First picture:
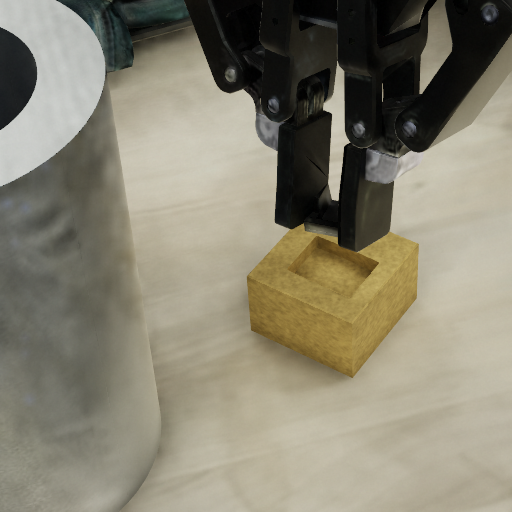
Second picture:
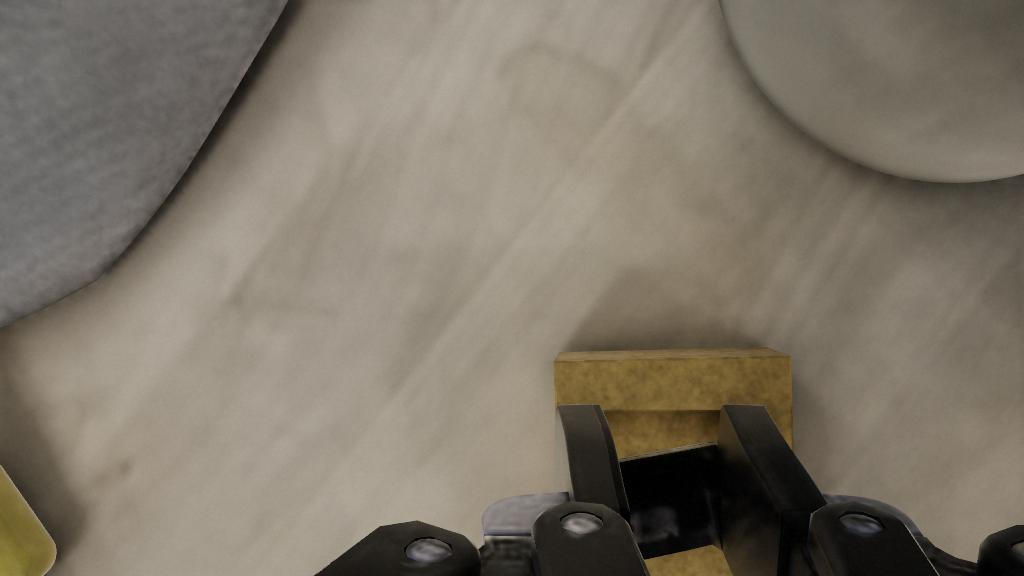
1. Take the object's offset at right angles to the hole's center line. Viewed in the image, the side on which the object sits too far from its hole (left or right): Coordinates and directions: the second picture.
Left

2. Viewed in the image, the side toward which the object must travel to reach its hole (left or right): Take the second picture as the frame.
Right

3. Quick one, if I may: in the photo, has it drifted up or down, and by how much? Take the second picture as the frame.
Down, 2.9 mm

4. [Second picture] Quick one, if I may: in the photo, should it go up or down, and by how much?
Up, 2.9 mm

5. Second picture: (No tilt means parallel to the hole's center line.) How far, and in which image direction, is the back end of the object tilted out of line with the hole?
7° to the right

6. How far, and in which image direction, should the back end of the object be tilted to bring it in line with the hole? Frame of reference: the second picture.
7° to the left

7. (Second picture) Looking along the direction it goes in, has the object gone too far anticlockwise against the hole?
Yes

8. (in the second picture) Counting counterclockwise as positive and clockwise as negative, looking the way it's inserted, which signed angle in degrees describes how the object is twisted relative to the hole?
10°

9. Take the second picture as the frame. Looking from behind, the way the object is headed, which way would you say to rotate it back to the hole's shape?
Clockwise.
